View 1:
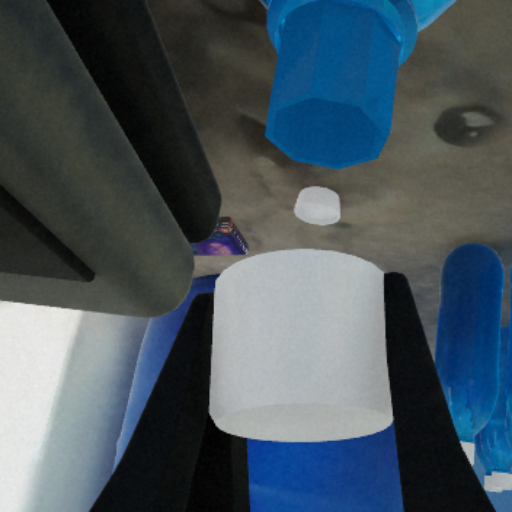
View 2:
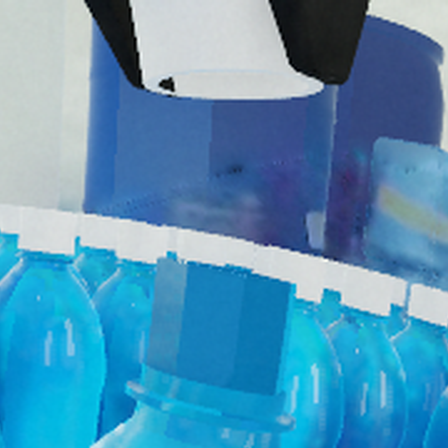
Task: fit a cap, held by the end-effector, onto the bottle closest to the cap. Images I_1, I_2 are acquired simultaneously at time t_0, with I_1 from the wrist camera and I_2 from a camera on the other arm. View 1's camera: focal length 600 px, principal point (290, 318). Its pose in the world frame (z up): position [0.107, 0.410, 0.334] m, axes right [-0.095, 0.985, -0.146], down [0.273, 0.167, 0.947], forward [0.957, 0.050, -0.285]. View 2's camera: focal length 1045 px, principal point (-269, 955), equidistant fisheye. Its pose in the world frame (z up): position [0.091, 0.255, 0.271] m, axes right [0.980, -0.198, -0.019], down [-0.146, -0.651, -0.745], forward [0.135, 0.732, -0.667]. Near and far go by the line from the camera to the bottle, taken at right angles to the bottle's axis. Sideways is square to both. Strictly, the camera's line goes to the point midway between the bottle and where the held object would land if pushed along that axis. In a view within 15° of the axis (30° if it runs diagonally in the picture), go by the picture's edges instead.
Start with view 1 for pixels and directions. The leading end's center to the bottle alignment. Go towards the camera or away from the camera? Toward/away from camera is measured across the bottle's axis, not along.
Away

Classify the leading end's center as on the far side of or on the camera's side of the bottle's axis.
Camera's side

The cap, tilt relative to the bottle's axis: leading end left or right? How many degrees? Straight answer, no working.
9° left

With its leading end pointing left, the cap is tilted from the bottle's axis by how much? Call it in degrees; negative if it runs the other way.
9

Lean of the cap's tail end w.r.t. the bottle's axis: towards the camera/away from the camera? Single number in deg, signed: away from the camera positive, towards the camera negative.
-6

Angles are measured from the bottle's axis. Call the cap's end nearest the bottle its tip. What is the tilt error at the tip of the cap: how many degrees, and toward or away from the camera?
6° away from the camera

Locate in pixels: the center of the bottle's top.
(325, 134)

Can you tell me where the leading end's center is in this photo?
(301, 291)

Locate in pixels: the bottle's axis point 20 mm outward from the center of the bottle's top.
(311, 225)

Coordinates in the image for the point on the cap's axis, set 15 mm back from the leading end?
(302, 372)

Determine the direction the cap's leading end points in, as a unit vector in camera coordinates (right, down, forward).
[-0.01, -0.92, 0.38]

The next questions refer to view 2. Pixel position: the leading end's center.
(233, 85)

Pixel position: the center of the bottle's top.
(228, 269)

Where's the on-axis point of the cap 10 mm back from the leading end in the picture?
(225, 32)

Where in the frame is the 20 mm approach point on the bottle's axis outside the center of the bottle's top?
(238, 162)

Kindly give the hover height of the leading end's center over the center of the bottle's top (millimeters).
34

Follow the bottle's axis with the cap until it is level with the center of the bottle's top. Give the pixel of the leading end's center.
(217, 267)

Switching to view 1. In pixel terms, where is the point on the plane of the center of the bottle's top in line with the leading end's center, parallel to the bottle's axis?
(326, 127)
